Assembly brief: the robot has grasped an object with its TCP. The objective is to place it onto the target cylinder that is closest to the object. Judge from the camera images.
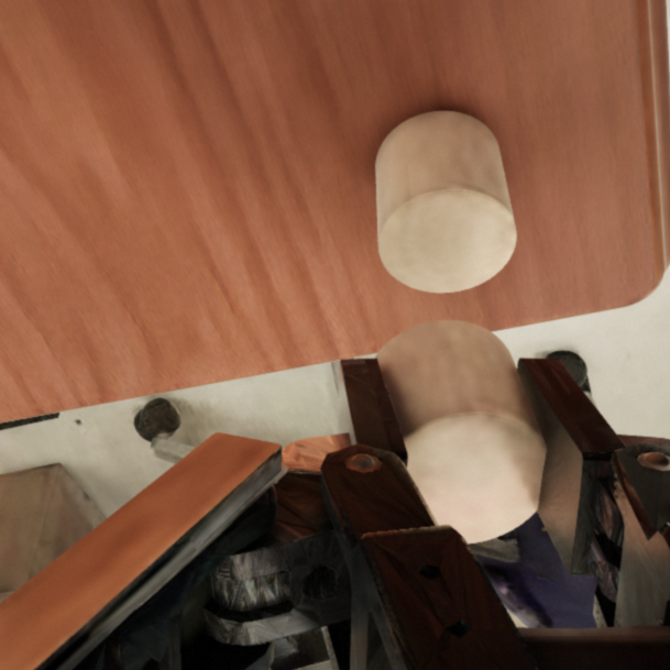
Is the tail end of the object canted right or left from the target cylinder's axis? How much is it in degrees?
6° right
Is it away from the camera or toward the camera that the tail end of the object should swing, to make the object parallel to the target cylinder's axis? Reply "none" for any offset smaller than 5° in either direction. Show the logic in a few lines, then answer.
If it were straight, the object would be seen about 49° from end-on
It's seen about 36° from end-on
Its tail end leans 49 - 36 = 13° toward the camera, so its leading end points away from the camera
Answer: Away
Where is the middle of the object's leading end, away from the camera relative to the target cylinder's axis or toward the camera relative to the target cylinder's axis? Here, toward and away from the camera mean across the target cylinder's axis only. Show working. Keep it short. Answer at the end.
Leading end at (439, 381), target cylinder at (446, 244)
Gap along the axis ≈ 29.3 mm
Pushed straight on, it lands at (428, 281)
Its miss has a component of 33.8 px away from the camera
Scale that way ≈ 3.47 px/mm
Offset = 33.8 / 3.47 = 9.7 mm
Answer: Away
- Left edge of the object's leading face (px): (366, 393)
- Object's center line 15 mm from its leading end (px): (453, 429)
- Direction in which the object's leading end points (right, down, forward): [0.01, -0.48, 0.87]
